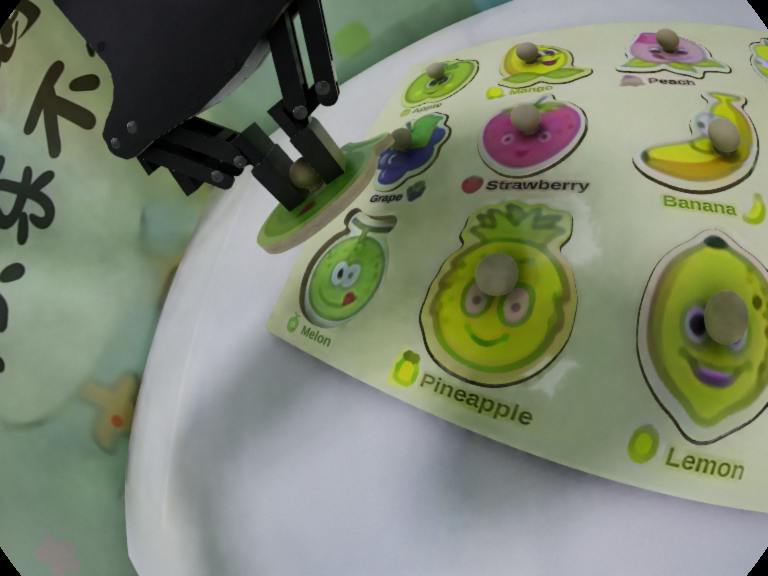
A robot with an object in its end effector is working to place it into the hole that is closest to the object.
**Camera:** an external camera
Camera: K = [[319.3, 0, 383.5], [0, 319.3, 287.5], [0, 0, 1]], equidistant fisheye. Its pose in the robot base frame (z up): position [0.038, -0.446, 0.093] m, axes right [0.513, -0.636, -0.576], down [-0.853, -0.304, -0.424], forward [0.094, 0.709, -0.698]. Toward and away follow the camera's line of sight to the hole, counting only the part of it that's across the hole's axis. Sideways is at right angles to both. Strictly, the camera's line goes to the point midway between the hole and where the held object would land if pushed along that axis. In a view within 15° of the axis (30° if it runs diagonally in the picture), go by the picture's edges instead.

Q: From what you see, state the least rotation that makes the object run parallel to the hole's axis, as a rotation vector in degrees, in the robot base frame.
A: [7, -11, 0]
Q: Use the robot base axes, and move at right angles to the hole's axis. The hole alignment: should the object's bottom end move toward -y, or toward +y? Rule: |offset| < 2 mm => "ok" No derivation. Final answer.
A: +y
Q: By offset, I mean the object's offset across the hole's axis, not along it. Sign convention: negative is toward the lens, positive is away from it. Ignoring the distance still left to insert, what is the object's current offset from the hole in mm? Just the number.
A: -11
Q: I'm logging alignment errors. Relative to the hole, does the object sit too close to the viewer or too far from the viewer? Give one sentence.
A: It sits too close to the viewer.
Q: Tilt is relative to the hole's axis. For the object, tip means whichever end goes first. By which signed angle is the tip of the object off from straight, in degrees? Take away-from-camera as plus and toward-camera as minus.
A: -9.2°
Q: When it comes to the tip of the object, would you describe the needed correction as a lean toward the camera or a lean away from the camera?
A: Away
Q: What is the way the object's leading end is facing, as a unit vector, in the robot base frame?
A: [-0.19, -0.12, -0.97]
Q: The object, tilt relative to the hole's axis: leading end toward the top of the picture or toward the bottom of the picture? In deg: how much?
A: down, 9.1 degrees
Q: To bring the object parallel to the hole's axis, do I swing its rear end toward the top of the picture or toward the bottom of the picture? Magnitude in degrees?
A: down, 9.1 degrees
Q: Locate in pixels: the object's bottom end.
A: (326,189)
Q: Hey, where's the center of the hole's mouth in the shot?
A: (344,261)
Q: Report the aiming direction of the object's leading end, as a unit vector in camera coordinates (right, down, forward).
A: [0.54, 0.61, 0.58]
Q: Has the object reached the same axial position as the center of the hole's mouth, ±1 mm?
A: no
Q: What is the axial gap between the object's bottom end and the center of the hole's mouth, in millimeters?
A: 35 mm
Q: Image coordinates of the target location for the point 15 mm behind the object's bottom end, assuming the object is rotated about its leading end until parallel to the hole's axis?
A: (297,164)
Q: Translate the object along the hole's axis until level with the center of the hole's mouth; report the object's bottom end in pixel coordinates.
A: (382,239)
